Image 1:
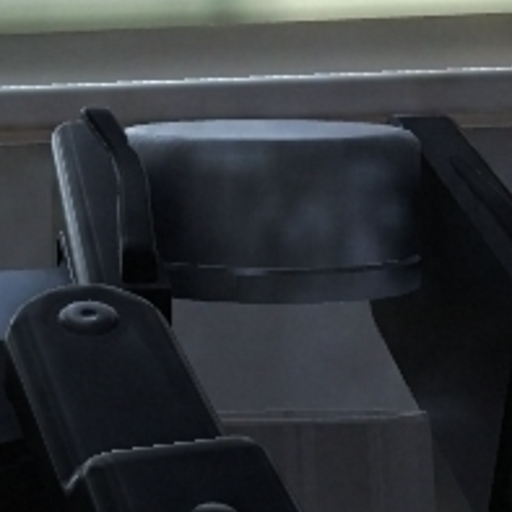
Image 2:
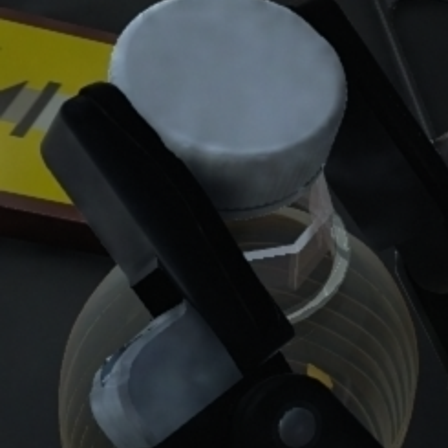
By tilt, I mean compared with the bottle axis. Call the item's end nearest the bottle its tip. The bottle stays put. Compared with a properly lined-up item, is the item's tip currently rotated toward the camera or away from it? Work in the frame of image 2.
The tip is rotated 8° away from the camera.

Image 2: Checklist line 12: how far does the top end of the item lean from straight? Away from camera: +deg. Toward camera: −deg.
-8°

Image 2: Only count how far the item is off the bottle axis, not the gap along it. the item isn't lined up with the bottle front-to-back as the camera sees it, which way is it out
back, away from the camera

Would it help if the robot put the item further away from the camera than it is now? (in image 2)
No

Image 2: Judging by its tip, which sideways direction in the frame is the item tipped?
Left

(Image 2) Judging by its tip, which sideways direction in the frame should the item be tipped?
Right

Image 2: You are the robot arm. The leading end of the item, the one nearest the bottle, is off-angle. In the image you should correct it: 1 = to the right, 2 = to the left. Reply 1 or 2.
1

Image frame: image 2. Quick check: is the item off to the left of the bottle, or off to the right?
It's off to the left.

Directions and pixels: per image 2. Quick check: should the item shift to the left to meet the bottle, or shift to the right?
It should shift to the right.
